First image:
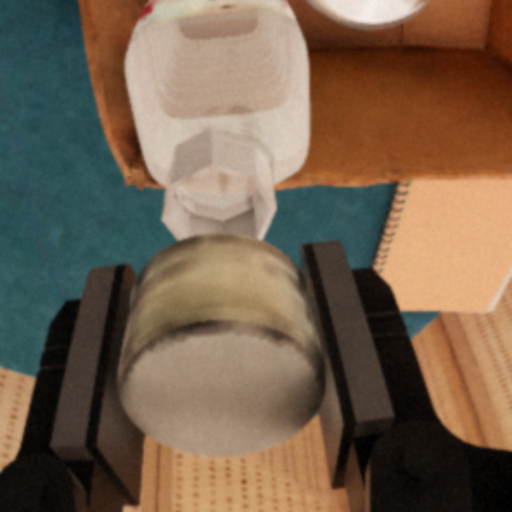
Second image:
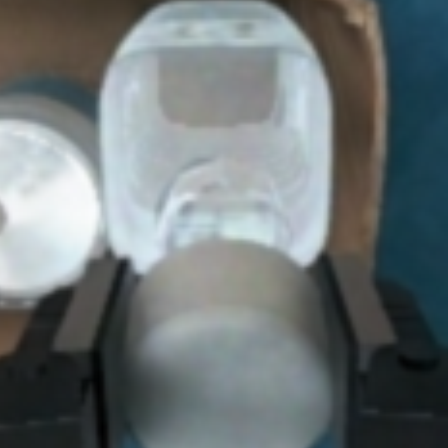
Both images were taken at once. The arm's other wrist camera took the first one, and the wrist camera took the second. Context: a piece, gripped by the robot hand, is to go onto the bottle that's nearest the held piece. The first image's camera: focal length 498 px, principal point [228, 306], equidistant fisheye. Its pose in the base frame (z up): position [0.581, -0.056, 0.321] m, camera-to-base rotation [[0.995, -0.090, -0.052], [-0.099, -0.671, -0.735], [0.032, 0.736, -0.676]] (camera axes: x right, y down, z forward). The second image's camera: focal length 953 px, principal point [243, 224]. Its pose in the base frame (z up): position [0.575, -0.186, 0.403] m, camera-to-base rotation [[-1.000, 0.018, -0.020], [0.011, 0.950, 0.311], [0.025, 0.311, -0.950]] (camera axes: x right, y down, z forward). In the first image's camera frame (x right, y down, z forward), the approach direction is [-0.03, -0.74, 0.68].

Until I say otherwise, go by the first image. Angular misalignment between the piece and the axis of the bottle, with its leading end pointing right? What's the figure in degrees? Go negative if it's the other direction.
0
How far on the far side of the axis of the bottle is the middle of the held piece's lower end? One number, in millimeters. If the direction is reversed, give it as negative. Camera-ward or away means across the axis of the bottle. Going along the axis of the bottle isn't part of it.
-2
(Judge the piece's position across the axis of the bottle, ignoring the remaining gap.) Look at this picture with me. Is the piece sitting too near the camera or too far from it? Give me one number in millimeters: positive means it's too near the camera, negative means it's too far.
+2 mm
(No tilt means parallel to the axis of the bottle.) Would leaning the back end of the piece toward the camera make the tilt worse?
Yes
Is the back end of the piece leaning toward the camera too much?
Yes
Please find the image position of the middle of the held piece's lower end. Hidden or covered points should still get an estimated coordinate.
[220, 311]
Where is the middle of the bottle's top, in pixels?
[218, 213]
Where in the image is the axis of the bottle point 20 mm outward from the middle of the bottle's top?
[220, 274]
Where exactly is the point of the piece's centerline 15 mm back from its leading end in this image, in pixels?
[221, 371]
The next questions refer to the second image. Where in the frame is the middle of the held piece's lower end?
[226, 324]
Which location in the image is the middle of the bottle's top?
[225, 245]
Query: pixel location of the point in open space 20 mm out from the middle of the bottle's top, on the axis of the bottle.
[225, 283]
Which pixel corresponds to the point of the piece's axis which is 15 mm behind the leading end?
[226, 380]
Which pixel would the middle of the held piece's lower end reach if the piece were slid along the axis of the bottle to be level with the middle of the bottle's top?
[225, 256]
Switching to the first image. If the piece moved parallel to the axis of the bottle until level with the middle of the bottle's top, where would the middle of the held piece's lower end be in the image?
[217, 205]
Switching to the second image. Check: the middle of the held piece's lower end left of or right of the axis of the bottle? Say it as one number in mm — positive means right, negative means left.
0
